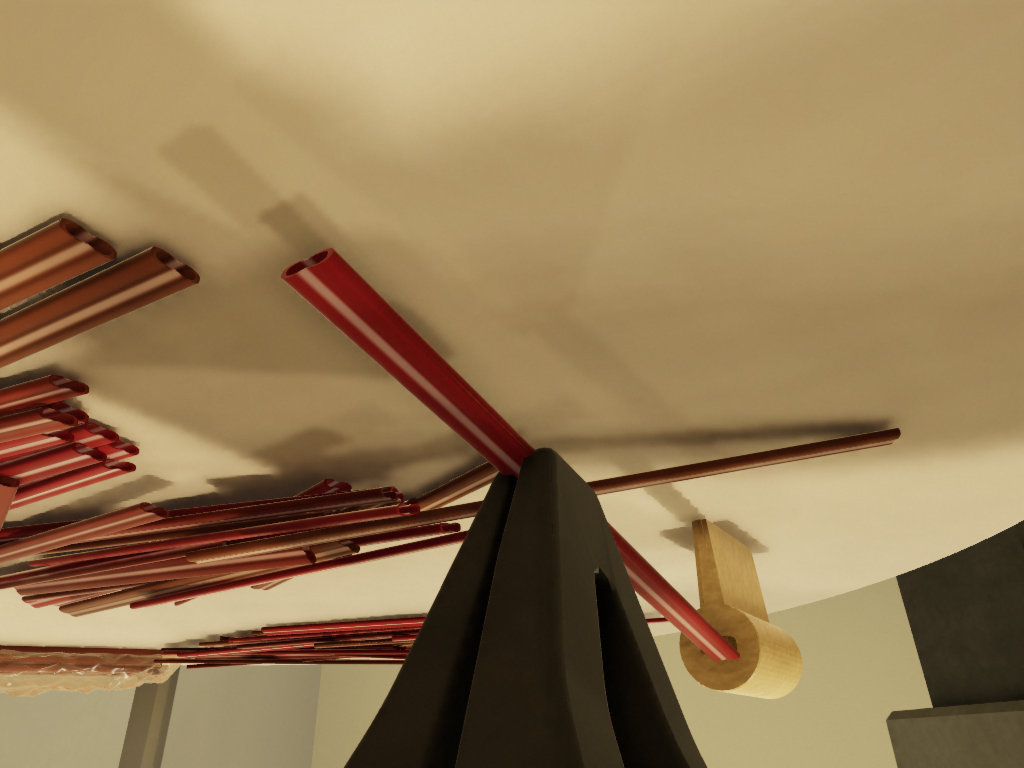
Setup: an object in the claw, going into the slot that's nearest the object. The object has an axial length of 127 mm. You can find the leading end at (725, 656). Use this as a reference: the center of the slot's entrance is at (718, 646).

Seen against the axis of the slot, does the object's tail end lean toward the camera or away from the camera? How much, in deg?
0 deg

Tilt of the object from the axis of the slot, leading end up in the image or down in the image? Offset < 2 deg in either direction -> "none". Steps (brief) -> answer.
Leading end at (725, 656)
50 mm back along its center line: (638, 574)
If it were straight, that would be at (622, 627)
The difference has a component of 56.0 px up in the image
At about 6.42 px/mm, that's 56.0 / 6.42 = 8.7 mm
Its tail end leans asin(8.7 / 50) = 10° that way, so its leading end points down in the image
Answer: down

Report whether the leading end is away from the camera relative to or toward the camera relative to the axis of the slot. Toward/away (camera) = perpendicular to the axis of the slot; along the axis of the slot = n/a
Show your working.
Leading end at (725, 656), slot at (718, 646)
Gap along the axis ≈ 4.3 mm
Pushed straight in, it lands at (732, 657)
Its miss has a component of 15.8 px toward the camera
Scale that way ≈ 4.64 px/mm
Offset = 15.8 / 4.64 = 3.4 mm
Answer: toward
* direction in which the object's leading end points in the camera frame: [0.50, 0.54, 0.68]
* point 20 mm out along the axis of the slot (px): (684, 636)
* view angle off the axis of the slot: 19 deg
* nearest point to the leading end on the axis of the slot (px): (711, 644)
